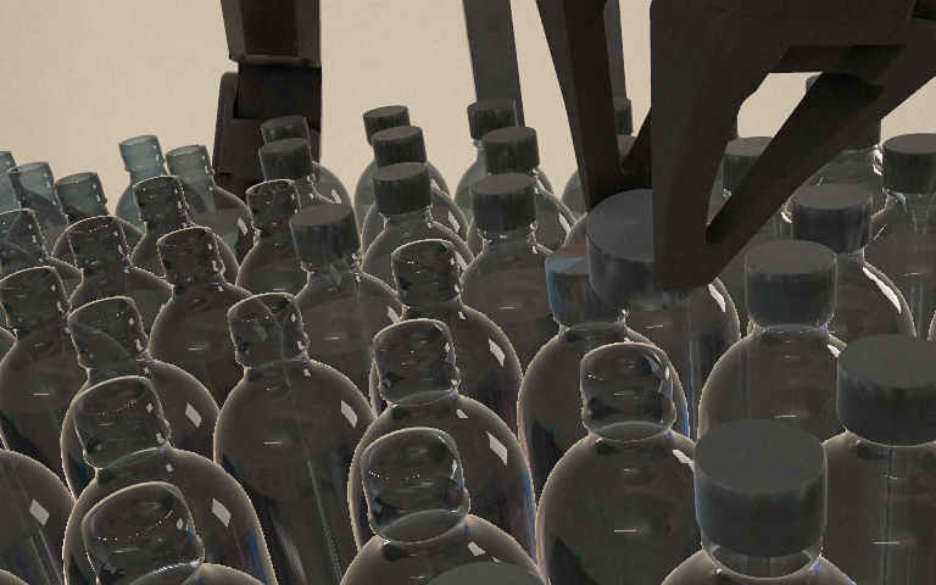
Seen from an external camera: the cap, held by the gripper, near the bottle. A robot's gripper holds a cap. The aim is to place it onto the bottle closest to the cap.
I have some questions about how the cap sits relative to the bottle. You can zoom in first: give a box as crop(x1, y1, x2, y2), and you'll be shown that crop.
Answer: crop(510, 170, 800, 460)
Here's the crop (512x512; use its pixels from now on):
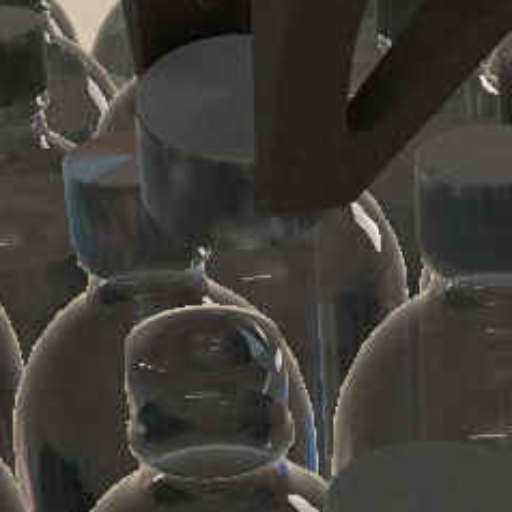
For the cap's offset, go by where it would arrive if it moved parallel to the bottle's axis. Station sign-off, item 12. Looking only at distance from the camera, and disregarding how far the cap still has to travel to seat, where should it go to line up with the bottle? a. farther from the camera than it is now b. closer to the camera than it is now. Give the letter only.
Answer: a
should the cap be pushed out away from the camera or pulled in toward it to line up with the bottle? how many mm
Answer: pushed out away from the camera, 6.1 mm
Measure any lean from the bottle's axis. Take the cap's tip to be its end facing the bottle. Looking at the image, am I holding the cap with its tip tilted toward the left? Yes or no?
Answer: Yes
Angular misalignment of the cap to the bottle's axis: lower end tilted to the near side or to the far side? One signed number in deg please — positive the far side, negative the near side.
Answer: 18
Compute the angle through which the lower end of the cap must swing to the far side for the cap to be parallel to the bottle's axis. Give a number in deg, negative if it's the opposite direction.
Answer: -18
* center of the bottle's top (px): [202, 340]
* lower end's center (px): [237, 183]
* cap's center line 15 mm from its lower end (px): [234, 103]
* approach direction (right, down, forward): [0.14, 0.90, 0.41]
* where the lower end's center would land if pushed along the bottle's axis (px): [249, 357]
